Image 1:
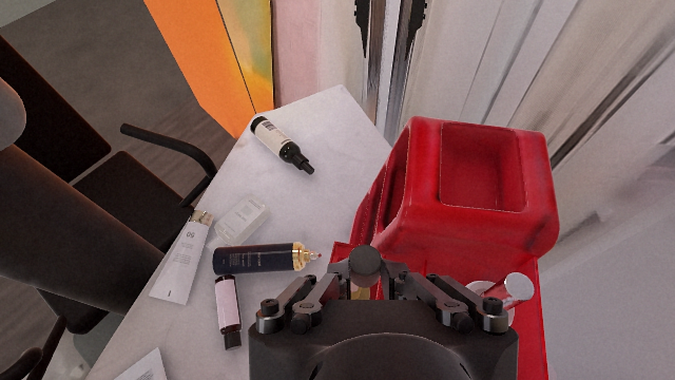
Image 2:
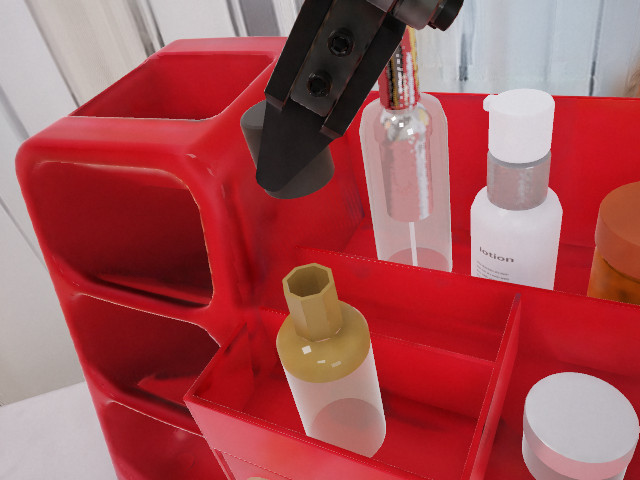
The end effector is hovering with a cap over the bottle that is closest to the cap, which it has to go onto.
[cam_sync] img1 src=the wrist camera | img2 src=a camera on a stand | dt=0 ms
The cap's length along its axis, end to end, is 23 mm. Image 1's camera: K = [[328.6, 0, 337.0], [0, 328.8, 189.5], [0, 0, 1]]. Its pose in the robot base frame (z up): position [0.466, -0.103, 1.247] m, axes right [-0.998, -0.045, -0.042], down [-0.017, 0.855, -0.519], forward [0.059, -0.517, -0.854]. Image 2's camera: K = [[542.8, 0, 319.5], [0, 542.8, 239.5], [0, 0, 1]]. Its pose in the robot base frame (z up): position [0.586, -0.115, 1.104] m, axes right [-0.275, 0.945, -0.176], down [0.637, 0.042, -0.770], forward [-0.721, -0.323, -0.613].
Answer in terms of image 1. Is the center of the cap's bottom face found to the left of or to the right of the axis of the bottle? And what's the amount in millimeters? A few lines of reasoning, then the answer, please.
Leading end at (364, 272), bottle at (350, 284)
Gap along the axis ≈ 32.5 mm
Pushed straight on, it lands at (363, 285)
Its miss has a component of 12.7 px to the right
Scale that way ≈ 1.27 px/mm
Offset = 12.7 / 1.27 = 10.0 mm
Final answer: 10.0 mm right

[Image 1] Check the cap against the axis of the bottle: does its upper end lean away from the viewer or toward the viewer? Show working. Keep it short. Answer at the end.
Leading end at (364, 272)
20 mm back along its center line: (365, 261)
If it were straight, that would be at (365, 263)
The difference has a component of 2.3 px away from the viewer
At about 1.49 px/mm, that's 2.3 / 1.49 = 1.5 mm
Its upper end leans asin(1.5 / 20) = 4° that way, so its leading end points toward the viewer
Final answer: Away

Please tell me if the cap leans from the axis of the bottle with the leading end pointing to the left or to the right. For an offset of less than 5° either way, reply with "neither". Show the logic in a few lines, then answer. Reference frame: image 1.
Leading end at (364, 272)
20 mm back along its center line: (365, 261)
If it were straight, that would be at (365, 263)
The difference has a component of 0.0 px to the right
At about 1.55 px/mm, that's 0.0 / 1.55 = 0.0 mm
Its upper end leans asin(0.0 / 20) = 0° that way
Final answer: neither
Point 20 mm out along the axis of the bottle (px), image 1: (350, 276)
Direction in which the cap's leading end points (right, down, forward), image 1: [0.04, 0.58, 0.81]
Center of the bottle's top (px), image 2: (308, 281)
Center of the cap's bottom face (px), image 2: (299, 179)
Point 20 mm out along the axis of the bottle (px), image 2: (295, 232)
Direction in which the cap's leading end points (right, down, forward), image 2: [0.25, 0.77, 0.59]
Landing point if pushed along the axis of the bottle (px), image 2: (319, 260)

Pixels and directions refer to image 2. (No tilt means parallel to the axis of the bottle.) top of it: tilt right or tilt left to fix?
right

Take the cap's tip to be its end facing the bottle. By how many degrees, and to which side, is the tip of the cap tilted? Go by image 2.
4° to the right
